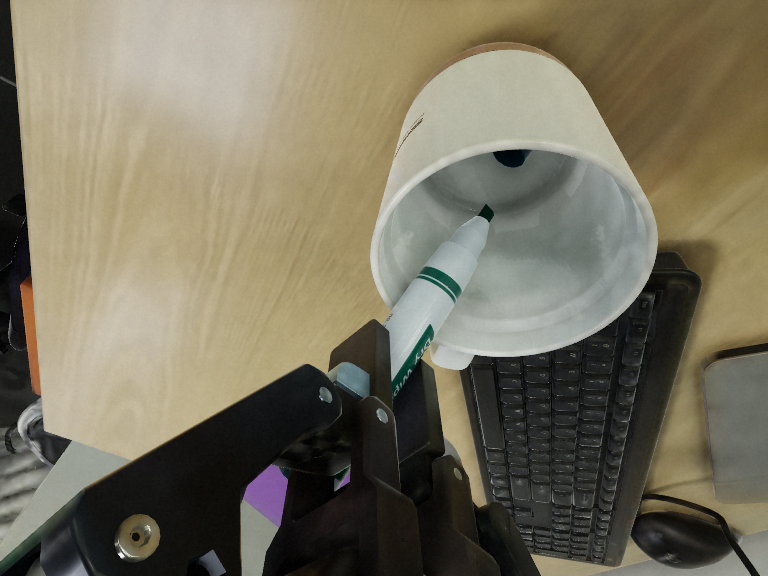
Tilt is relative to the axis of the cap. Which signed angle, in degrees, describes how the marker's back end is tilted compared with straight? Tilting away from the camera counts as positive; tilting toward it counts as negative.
+2°
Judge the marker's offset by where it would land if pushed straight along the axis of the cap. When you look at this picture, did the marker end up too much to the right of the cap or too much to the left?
right
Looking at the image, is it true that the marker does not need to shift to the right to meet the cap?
Yes
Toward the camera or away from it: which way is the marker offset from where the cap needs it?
Away
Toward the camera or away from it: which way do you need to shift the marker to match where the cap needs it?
Toward
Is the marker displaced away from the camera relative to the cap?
Yes
